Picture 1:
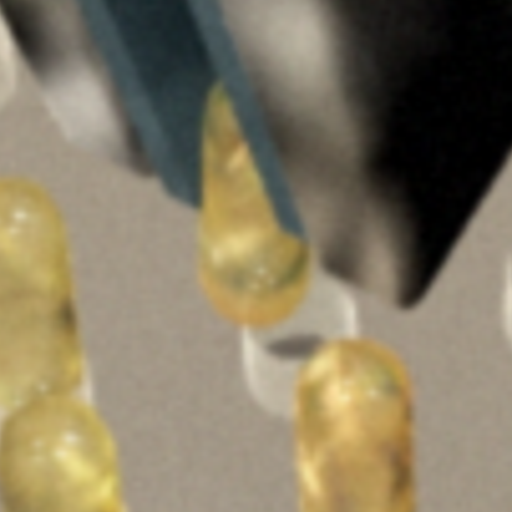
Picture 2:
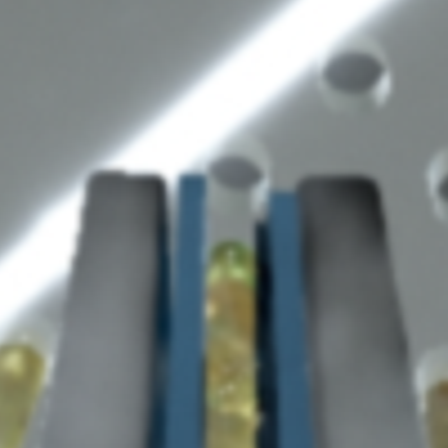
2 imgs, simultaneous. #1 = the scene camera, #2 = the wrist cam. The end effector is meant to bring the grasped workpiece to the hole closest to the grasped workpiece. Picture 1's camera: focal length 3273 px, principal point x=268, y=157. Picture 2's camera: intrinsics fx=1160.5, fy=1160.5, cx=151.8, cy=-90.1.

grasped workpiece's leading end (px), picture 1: x=255, y=306
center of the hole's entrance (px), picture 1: x=298, y=316
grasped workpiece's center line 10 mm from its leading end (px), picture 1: x=257, y=190
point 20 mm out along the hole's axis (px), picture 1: x=283, y=69
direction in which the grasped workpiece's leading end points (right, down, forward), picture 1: [-0.01, 0.64, 0.77]
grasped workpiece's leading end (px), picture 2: x=230, y=257
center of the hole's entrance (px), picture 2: x=233, y=186
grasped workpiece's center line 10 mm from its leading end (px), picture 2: x=230, y=321
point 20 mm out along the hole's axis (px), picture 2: x=213, y=303
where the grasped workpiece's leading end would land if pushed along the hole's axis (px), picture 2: x=234, y=228
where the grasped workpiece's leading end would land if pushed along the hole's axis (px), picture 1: x=260, y=368
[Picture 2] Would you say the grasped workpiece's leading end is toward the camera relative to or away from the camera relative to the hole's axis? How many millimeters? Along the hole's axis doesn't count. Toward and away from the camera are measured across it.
4 mm away
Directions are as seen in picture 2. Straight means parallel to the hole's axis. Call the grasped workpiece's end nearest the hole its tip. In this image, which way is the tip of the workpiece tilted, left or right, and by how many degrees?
Left, 5 degrees
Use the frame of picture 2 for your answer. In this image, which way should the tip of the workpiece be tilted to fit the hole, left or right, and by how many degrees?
Right, 5 degrees
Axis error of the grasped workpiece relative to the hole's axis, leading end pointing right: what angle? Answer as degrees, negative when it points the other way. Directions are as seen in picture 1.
-3
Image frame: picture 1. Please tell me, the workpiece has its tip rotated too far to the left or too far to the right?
Too far to the left.
